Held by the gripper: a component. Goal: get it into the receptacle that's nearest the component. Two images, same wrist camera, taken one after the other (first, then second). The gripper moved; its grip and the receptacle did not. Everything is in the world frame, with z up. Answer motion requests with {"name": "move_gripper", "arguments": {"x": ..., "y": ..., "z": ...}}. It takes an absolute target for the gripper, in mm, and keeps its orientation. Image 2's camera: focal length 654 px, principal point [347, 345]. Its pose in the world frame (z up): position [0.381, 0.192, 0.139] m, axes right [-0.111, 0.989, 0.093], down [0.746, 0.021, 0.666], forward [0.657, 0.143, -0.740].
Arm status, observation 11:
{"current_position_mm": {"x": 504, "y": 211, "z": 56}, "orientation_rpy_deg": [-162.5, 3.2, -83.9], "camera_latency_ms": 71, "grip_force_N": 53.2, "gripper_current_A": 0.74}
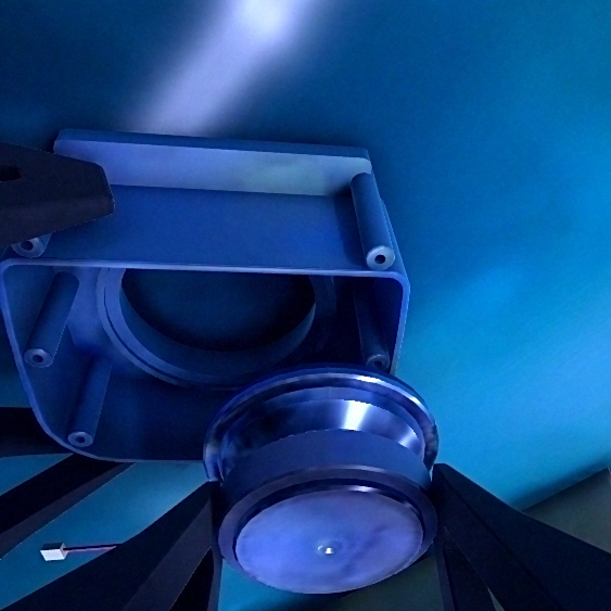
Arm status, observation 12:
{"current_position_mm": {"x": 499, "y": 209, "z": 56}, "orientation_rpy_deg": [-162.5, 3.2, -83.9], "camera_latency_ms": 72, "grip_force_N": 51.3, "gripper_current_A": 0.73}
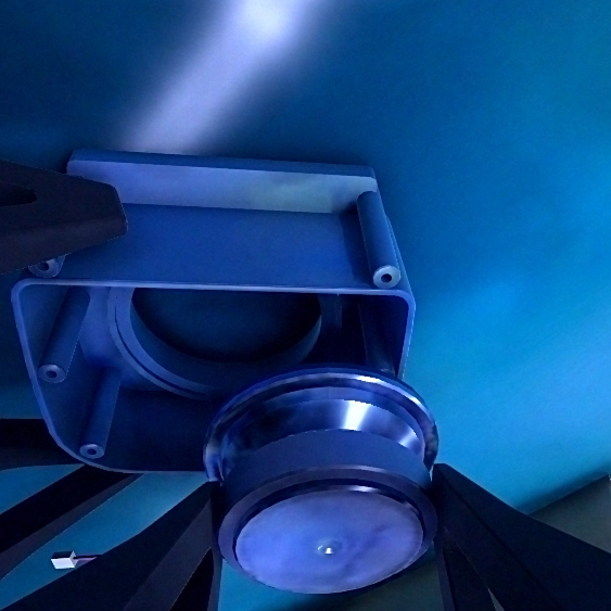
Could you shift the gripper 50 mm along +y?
{"name": "move_gripper", "arguments": {"x": 499, "y": 259, "z": 56}}

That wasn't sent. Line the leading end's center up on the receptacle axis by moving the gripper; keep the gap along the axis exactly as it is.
{"name": "move_gripper", "arguments": {"x": 489, "y": 187, "z": 56}}
